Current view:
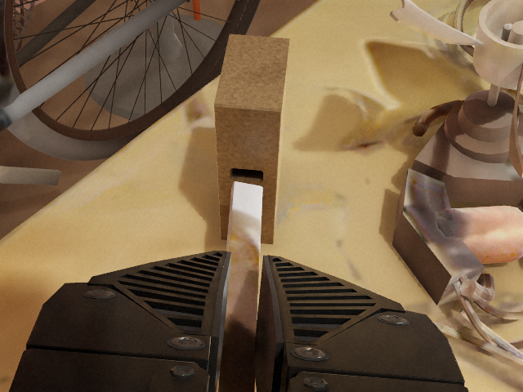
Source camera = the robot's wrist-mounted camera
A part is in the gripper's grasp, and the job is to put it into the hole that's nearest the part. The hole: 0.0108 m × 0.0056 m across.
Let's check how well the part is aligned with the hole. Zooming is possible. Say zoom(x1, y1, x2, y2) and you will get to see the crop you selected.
zoom(150, 150, 310, 310)
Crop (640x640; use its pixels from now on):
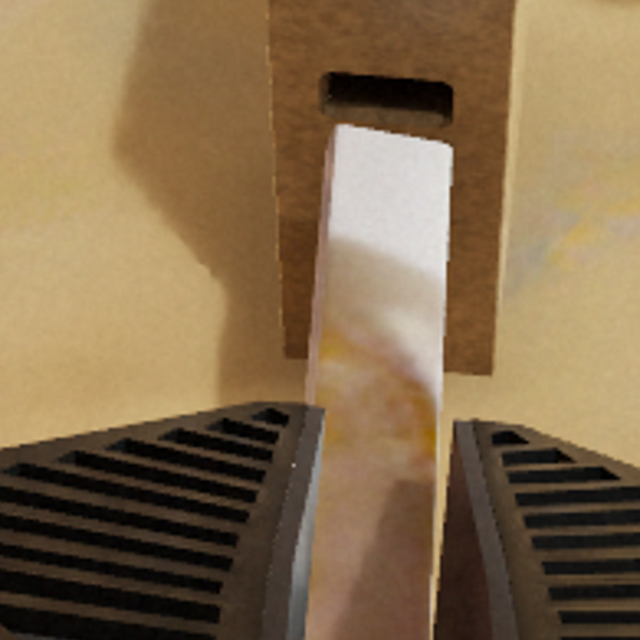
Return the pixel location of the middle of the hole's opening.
[386, 100]
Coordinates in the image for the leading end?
[388, 150]
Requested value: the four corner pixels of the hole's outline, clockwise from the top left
[318, 70], [454, 82], [452, 129], [320, 117]
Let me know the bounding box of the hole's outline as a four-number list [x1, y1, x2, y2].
[318, 70, 454, 129]
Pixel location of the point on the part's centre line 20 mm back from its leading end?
[376, 365]
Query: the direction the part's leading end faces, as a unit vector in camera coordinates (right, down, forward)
[0.03, -0.79, 0.62]
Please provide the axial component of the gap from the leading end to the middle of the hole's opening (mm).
7 mm
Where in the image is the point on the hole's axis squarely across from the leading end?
[376, 167]
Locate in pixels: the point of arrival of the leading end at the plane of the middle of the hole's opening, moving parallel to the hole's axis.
[398, 82]
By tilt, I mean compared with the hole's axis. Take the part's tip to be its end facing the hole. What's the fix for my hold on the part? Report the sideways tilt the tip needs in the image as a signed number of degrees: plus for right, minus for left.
4°
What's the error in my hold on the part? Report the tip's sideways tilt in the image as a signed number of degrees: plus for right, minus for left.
-4°
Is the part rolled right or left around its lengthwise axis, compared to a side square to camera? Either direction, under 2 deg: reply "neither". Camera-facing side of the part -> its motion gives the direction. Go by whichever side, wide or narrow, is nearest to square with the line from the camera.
right
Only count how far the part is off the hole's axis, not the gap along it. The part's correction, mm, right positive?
-1 mm
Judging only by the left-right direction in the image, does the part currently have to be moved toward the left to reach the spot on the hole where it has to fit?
Yes
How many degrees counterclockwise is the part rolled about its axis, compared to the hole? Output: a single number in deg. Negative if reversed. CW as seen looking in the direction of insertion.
-13
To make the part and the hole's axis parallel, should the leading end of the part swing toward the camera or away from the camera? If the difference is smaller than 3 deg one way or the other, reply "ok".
ok
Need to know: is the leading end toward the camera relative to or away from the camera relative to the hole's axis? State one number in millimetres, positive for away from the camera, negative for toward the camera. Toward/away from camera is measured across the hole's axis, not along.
-2
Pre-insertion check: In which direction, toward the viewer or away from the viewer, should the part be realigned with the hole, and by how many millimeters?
Away from the viewer, 2 mm
